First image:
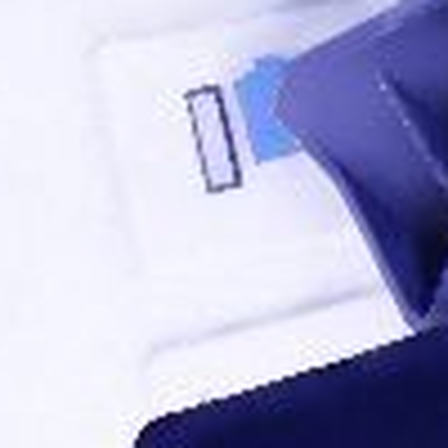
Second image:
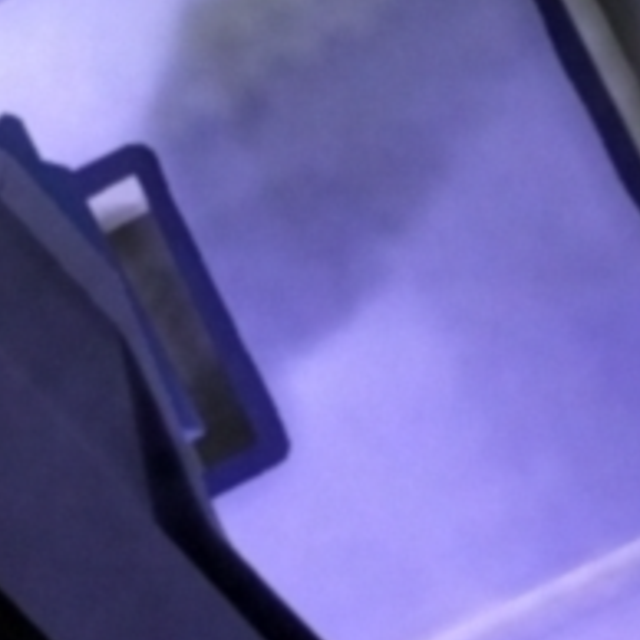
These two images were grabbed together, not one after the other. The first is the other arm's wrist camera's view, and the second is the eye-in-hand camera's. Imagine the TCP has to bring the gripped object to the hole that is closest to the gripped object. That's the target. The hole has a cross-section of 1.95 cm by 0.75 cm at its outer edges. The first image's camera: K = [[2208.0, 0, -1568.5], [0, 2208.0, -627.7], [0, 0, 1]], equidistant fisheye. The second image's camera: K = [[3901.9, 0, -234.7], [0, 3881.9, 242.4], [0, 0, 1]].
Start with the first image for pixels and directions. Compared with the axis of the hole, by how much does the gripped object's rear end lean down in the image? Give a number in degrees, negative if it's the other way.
1

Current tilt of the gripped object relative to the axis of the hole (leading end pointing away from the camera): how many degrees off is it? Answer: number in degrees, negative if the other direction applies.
0

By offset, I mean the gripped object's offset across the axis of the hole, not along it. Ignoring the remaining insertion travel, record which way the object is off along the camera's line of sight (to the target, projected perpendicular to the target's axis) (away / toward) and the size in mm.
Away, 0.9 mm

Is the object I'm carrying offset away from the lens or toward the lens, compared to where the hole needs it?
It's offset away from the lens.

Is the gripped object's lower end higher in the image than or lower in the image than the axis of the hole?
lower

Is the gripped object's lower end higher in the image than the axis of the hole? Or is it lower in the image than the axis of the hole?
lower

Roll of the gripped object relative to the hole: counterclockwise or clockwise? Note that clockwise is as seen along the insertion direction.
counterclockwise
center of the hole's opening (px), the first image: (214, 138)
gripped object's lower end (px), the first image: (255, 121)
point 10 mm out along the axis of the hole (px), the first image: (241, 121)
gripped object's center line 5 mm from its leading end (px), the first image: (269, 112)
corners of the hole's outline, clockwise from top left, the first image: (190, 96), (216, 91), (236, 180), (211, 186)
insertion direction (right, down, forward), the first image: [0.09, 0.59, 0.80]
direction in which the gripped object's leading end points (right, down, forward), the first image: [0.08, 0.59, 0.80]
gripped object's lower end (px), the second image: (91, 324)
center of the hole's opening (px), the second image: (146, 331)
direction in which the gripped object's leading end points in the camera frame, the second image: [0.45, 0.08, 0.89]
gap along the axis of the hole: 13.0 mm
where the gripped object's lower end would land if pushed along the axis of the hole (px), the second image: (170, 338)
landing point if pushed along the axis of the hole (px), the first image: (219, 142)
